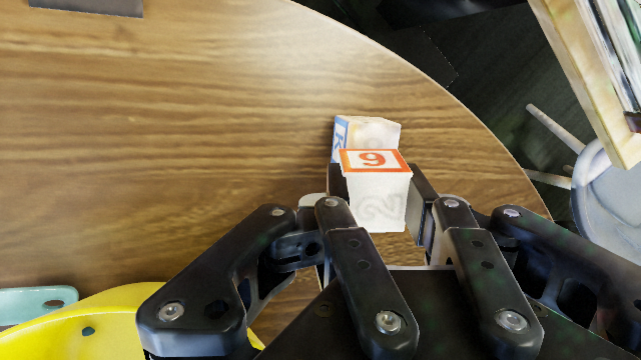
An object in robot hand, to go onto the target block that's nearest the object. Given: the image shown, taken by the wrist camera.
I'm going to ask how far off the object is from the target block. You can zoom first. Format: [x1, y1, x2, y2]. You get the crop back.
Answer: [270, 100, 440, 270]
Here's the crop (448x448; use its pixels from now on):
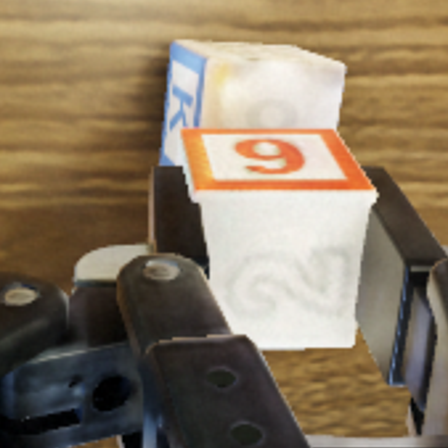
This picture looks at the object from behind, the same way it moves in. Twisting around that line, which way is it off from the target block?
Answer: Counterclockwise.
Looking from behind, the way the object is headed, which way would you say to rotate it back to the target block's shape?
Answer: Clockwise.
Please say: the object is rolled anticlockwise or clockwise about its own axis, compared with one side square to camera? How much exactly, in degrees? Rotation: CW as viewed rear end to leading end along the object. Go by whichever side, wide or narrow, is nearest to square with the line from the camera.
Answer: Clockwise, 21.7 degrees
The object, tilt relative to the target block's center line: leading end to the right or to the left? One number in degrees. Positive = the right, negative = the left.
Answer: 8.8
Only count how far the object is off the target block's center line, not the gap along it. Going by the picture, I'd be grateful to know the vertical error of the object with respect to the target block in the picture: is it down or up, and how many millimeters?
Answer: Down, 11.3 mm
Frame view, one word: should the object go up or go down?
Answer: up
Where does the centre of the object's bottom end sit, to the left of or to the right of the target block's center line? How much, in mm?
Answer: Left, 5.5 mm
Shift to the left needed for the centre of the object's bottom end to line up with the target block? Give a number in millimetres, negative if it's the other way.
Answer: -5.5
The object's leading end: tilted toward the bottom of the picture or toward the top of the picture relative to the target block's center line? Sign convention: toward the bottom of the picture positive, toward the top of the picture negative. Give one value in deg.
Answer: -7.1
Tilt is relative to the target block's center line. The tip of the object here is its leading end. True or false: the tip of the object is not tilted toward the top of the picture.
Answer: False
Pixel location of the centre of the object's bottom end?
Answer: (249, 199)
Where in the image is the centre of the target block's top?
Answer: (269, 133)
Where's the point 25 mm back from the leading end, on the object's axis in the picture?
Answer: (271, 261)
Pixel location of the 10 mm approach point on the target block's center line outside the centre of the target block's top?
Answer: (286, 146)
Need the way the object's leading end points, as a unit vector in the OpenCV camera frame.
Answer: [-0.03, -0.43, 0.90]
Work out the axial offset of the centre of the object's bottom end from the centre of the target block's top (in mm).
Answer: 6.5 mm
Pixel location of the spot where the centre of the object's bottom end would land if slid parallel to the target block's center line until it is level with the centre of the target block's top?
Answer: (239, 190)
